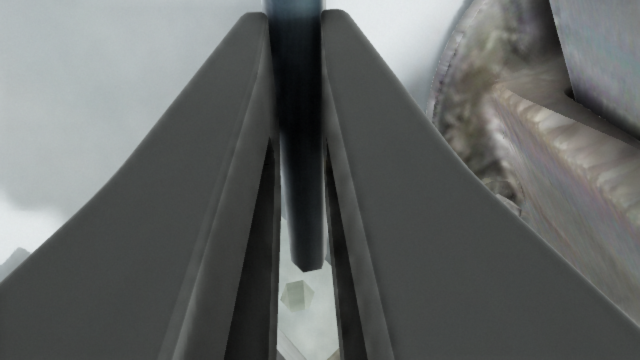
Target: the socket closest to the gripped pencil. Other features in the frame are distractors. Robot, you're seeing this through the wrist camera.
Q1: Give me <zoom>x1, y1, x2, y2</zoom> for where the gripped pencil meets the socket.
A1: <zoom>210, 150, 410, 350</zoom>
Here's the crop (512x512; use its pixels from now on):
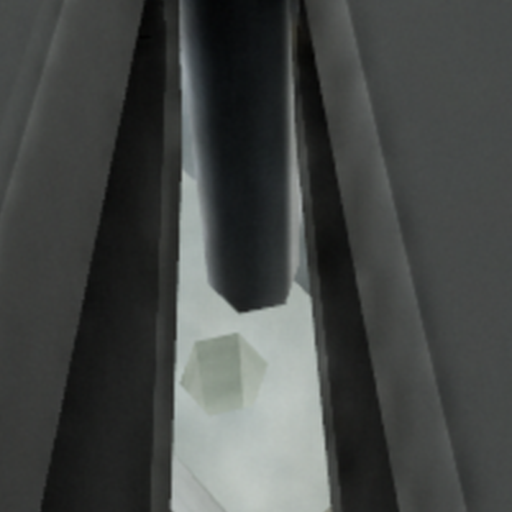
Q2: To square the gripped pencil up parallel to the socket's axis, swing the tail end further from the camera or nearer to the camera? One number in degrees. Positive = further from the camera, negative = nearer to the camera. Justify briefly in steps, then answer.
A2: If it were straight, the gripped pencil would be seen about 25° from end-on
It's seen about 31° from end-on
Its tail end leans 31 - 25 = 6° further from the camera, so its leading end points nearer to the camera
Final answer: -6
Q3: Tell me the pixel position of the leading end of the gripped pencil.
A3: (253, 275)
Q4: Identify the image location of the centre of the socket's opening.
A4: (223, 373)
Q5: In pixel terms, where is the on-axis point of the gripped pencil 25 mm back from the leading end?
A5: (242, 74)
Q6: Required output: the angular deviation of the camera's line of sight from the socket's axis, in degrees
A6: 20°
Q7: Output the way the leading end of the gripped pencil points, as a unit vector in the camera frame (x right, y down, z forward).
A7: [0.01, 0.66, 0.75]
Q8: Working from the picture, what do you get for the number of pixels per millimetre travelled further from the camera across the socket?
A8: 10.0
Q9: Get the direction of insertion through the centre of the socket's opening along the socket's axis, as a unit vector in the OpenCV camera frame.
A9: [-0.01, 0.57, 0.82]
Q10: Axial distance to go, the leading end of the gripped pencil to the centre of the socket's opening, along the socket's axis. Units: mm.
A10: 20.9 mm
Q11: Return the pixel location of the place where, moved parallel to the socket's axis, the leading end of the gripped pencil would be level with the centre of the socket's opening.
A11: (256, 366)
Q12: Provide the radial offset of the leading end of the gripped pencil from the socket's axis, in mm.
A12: 3.3 mm
